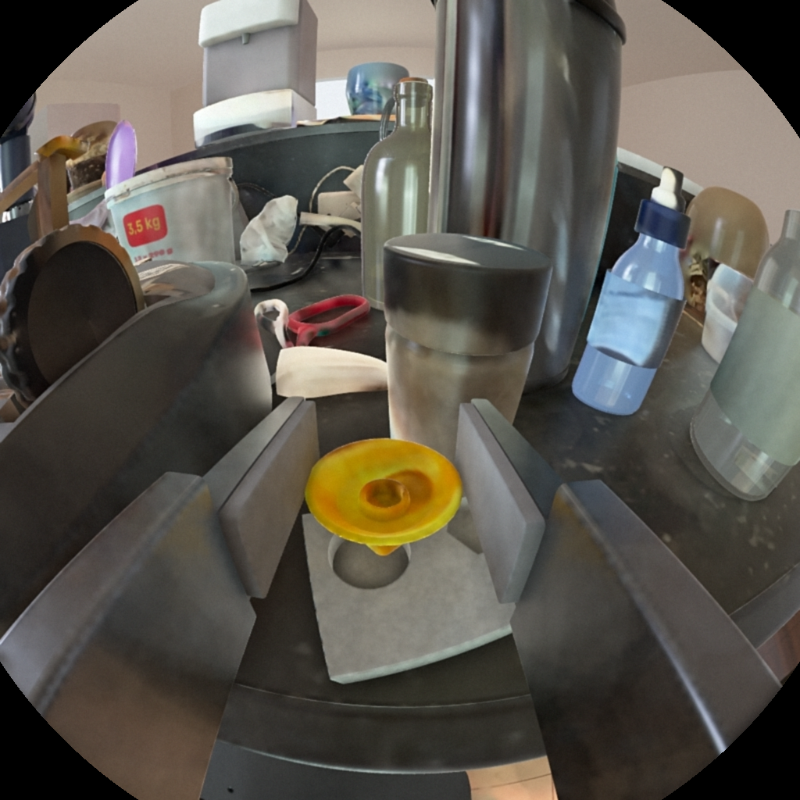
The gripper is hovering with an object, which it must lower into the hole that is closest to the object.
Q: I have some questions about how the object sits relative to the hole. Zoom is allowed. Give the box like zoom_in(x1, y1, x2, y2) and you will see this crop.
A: zoom_in(300, 470, 480, 650)
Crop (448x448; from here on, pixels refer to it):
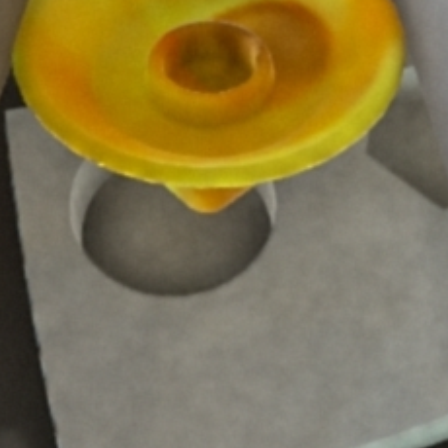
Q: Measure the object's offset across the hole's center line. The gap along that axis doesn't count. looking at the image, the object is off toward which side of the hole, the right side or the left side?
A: the right side
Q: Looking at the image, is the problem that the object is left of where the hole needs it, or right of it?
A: It's right of it.
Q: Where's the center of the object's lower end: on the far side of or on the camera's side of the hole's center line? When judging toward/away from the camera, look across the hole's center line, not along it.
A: camera's side
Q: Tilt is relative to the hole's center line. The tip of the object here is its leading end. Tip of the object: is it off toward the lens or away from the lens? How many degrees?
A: Toward the lens, 11°
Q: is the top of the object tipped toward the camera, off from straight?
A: no
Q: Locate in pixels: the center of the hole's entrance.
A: x=172, y=201
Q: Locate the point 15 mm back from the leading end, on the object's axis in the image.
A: x=208, y=42
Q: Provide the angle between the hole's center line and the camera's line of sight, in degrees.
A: 26°
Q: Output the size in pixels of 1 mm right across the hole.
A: 7.9
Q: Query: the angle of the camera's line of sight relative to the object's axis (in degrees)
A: 41°
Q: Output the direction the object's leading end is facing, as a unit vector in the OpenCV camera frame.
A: [-0.02, 0.89, 0.45]
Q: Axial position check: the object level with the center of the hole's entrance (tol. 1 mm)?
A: no
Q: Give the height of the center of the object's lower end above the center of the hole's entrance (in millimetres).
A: 18.6 mm
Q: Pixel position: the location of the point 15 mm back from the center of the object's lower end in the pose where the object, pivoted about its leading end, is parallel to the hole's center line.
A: x=207, y=66
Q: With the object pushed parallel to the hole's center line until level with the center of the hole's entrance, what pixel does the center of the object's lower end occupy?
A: x=213, y=215
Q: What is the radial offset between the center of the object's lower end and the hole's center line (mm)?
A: 5.5 mm
